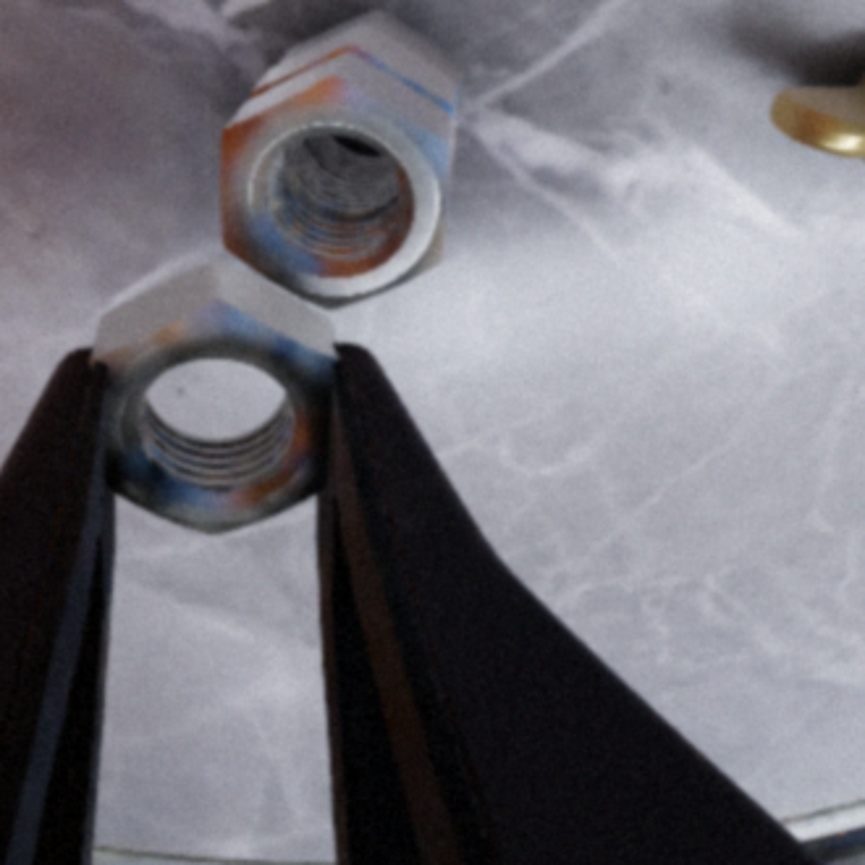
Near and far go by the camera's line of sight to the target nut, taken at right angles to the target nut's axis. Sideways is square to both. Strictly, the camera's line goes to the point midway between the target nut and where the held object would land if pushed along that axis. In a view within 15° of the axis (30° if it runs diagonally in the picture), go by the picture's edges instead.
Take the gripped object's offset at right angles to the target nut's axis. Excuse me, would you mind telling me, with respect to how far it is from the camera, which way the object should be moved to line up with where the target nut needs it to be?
Nearer the camera

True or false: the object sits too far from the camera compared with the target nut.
True

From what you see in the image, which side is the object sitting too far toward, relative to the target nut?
The left

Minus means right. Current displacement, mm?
3.2 mm

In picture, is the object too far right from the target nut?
No

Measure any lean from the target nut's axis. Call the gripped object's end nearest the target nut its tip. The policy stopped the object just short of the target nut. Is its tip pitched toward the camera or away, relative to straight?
Its tip is pitched away from the camera.

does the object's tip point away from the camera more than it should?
yes

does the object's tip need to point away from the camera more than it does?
no

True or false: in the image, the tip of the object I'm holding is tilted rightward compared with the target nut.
False

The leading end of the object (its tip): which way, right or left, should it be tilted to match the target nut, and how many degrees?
Right, 13°
